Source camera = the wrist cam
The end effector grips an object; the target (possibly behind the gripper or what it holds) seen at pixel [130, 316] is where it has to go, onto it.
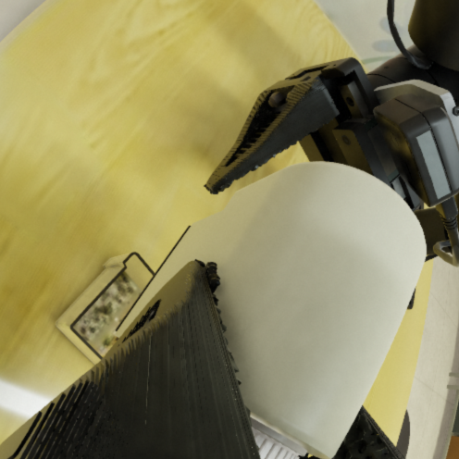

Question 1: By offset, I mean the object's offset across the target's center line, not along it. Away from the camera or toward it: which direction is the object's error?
Toward the camera.

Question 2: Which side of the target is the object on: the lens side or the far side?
the lens side

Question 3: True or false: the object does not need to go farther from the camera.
False

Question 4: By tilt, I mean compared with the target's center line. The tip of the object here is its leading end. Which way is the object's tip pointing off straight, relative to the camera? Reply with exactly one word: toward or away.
away

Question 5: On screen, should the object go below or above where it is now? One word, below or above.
below

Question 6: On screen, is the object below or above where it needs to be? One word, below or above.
above

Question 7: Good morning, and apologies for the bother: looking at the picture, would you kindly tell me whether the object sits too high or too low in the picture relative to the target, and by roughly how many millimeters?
Too high, by 3.0 mm

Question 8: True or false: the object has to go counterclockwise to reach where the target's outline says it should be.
False.

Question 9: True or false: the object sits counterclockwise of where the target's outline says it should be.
True.

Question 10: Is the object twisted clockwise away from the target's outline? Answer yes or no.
No
